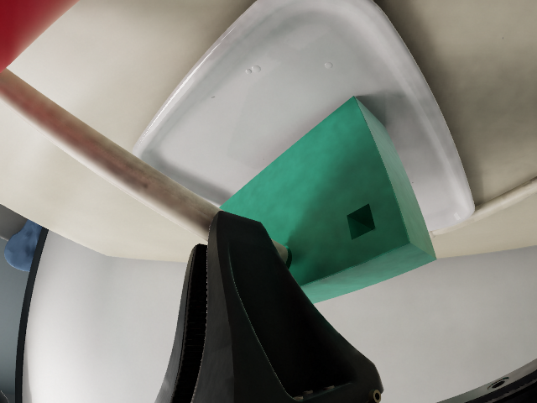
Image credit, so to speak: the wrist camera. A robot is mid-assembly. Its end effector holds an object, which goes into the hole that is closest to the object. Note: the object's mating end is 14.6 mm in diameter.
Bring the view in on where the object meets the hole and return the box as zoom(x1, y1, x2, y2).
zoom(160, 170, 310, 320)
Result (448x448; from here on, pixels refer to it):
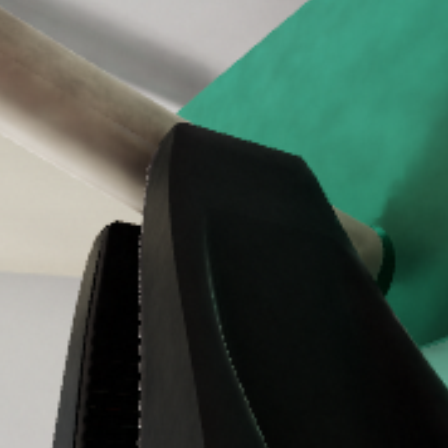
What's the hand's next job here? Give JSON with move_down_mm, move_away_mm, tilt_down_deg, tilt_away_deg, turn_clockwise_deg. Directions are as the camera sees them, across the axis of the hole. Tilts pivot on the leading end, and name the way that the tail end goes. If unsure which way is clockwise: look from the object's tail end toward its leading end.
{"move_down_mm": -0.7, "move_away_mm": 3.2, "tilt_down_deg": 11, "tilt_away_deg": -12, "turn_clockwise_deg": 0}
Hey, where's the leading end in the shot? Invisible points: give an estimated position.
(360, 276)
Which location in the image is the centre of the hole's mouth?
(361, 272)
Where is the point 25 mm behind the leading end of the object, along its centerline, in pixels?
(221, 199)
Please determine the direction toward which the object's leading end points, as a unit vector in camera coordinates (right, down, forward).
[0.81, 0.51, 0.30]
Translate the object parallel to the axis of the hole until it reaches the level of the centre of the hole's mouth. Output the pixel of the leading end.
(372, 279)
